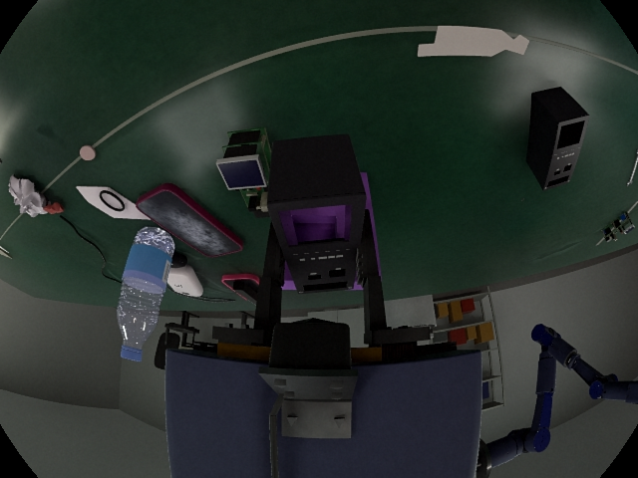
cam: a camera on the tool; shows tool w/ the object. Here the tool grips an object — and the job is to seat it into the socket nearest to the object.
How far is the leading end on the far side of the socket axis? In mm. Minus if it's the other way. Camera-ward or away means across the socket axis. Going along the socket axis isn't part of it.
-25.4
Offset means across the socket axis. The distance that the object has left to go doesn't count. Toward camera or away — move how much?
25.4 mm away from the camera.
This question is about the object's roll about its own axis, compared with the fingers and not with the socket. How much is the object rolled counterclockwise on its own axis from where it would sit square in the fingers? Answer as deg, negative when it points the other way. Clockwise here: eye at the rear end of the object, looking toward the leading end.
5
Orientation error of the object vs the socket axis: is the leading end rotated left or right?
Right
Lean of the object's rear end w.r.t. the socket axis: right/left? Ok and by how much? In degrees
Left, 6°
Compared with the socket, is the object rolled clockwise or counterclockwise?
Counterclockwise
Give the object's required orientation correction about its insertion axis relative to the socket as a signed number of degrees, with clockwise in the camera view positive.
4°
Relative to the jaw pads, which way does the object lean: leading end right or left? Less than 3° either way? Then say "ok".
ok
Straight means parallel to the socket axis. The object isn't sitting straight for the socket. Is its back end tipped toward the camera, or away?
Away
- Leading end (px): (323, 265)
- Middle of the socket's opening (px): (312, 237)
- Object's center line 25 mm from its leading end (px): (321, 247)
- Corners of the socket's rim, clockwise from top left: (289, 215), (336, 215), (338, 263), (286, 262)
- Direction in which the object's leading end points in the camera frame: [0.06, 0.55, 0.83]
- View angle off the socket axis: 30°
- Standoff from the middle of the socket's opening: 4.8 mm
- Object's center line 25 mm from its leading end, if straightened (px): (325, 249)
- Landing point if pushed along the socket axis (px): (323, 267)
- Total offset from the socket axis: 27.3 mm
